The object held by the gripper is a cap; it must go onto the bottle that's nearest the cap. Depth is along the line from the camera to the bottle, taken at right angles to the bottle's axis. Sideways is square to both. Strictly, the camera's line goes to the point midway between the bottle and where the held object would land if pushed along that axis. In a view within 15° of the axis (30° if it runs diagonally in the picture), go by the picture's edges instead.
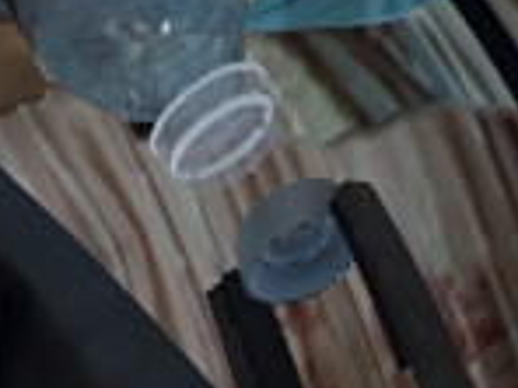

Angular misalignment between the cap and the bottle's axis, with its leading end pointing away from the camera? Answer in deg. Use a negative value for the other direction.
+17
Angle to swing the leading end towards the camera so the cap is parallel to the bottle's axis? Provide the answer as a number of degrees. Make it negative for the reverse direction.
+17
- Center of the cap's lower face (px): [290, 223]
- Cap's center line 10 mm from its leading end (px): [301, 257]
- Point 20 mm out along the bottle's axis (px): [265, 227]
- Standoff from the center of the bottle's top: 23.4 mm
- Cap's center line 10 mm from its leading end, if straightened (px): [306, 259]
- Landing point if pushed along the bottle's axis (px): [251, 143]
